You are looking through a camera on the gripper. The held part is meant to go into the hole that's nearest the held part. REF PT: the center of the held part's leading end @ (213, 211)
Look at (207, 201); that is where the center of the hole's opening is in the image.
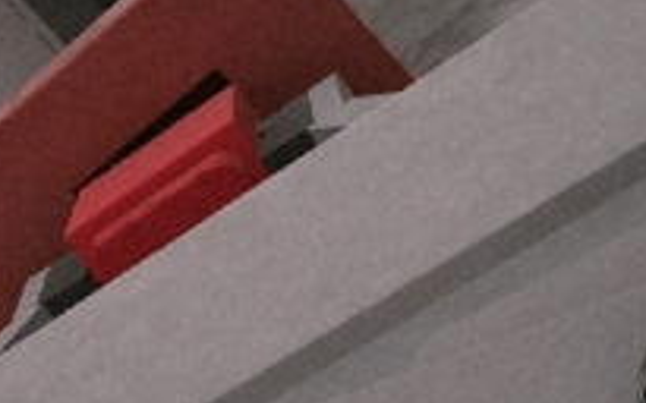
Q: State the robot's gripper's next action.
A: Twist the held part 4.9° anticlockwise, as seen from its tail end. Move the held part 1.0 mm to the left and 1.5 mm toward the viewer. Then slide it straight in.

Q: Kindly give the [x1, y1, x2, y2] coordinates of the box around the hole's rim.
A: [70, 67, 348, 326]

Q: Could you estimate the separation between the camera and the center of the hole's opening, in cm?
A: 18.0 cm

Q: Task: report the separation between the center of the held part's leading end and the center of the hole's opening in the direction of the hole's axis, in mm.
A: 0.7 mm

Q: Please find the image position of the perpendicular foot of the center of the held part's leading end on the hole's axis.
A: (207, 202)

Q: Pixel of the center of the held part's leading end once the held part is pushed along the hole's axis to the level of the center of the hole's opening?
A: (213, 210)
